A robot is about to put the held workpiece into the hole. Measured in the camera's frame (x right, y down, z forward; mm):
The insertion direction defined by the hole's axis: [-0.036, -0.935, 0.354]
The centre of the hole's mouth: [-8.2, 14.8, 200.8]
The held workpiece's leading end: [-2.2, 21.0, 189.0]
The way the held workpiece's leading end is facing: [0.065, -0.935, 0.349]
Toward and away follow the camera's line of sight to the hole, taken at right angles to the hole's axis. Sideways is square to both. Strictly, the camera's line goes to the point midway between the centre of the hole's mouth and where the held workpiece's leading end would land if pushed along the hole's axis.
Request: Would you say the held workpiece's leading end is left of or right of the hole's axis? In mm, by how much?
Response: right, 5.5 mm
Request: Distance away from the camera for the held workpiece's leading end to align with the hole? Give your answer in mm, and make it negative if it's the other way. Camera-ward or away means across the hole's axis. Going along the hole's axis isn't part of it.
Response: 8.9
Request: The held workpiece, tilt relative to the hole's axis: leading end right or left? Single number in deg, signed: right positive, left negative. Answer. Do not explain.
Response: 6
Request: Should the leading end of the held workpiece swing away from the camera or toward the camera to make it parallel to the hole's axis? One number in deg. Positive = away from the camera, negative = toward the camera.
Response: 0
